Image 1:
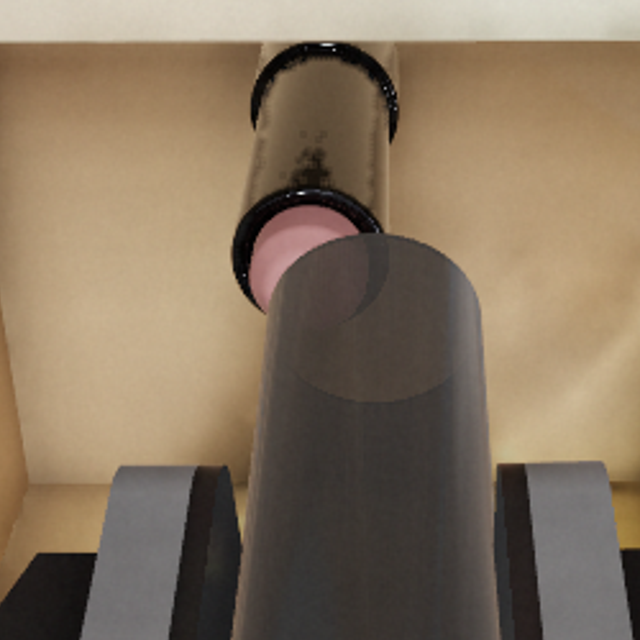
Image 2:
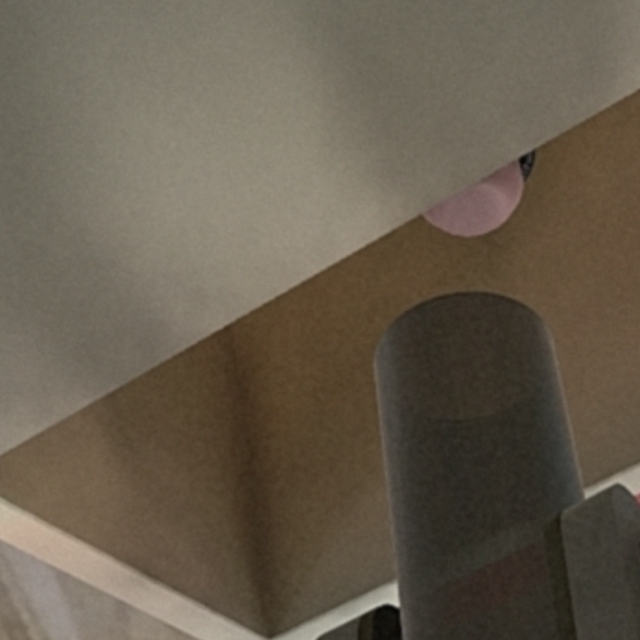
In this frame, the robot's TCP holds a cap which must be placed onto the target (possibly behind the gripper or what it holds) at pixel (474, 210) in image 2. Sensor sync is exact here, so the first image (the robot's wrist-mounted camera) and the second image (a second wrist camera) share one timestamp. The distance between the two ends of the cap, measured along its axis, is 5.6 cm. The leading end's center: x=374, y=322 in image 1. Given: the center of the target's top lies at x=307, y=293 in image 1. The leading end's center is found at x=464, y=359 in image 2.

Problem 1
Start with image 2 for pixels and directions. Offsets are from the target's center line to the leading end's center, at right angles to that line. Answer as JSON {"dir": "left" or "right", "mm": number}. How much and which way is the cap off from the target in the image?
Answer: {"dir": "left", "mm": 4.3}

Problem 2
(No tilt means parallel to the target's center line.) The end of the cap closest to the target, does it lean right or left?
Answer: It leans right.

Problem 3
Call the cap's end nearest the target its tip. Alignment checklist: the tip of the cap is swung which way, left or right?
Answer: right

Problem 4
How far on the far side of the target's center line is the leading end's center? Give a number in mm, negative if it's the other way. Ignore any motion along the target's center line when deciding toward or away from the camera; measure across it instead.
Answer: 6.6

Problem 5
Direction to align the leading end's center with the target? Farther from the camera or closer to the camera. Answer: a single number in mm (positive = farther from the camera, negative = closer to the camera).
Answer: -6.6

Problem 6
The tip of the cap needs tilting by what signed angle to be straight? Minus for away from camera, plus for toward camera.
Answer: +7°

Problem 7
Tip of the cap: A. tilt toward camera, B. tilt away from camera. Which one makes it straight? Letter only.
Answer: A

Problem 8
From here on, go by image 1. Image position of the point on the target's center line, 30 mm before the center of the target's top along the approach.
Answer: x=292, y=474

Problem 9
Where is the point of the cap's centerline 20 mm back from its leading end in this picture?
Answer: x=370, y=479

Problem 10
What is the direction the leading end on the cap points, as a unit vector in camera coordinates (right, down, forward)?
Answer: [0.01, -0.63, 0.78]

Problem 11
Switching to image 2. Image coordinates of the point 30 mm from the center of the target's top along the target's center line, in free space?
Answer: x=527, y=440

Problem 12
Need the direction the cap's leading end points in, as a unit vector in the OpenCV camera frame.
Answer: [-0.16, -0.74, 0.66]

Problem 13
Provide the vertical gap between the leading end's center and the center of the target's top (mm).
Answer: 13.7

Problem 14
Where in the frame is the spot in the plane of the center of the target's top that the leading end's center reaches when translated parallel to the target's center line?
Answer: x=444, y=261

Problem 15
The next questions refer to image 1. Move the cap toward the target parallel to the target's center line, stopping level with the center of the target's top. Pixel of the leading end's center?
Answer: x=374, y=251

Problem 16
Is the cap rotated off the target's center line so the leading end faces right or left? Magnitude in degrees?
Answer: 1 degree right

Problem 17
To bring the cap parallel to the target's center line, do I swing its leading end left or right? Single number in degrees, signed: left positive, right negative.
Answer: 1
